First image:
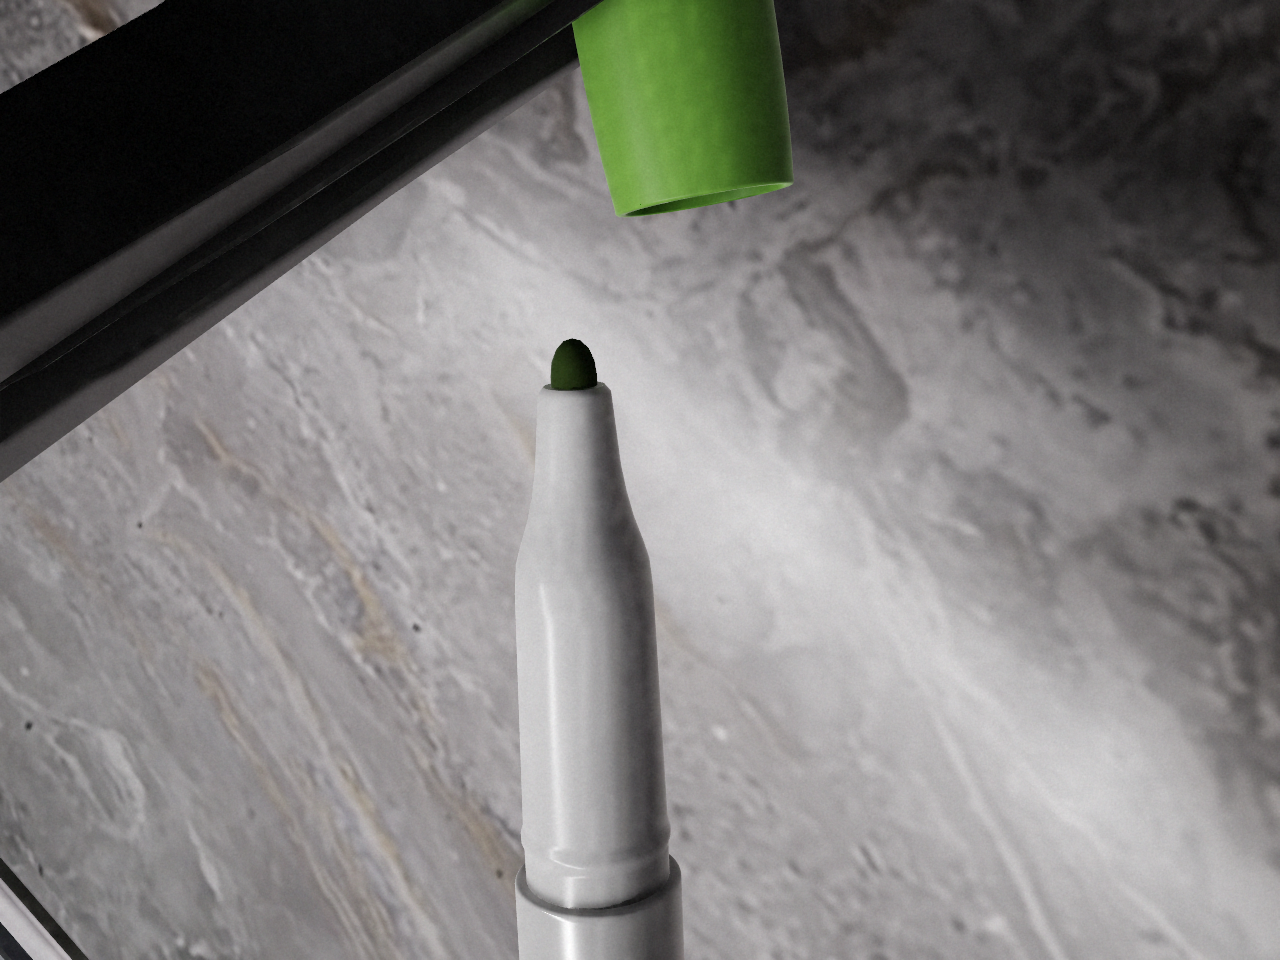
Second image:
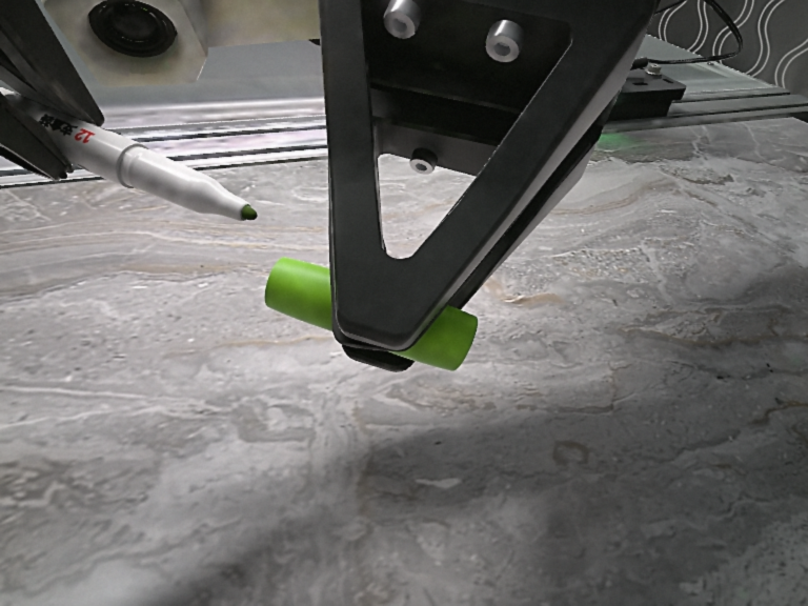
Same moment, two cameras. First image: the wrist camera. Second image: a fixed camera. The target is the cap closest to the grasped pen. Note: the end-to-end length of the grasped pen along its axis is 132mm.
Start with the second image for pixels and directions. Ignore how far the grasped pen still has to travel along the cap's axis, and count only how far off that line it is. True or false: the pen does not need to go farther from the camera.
False

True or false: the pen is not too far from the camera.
True

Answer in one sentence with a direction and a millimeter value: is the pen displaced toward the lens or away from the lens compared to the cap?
It is displaced 4.2 mm toward the lens.

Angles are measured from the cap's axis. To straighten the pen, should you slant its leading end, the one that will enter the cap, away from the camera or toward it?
away

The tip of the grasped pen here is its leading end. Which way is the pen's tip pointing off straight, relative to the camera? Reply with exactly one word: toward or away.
toward

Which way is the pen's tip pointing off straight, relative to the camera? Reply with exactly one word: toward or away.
toward

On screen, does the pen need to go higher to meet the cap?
No

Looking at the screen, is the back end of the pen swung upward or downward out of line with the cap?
upward

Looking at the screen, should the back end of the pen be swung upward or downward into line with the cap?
downward

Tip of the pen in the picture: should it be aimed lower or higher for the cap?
higher
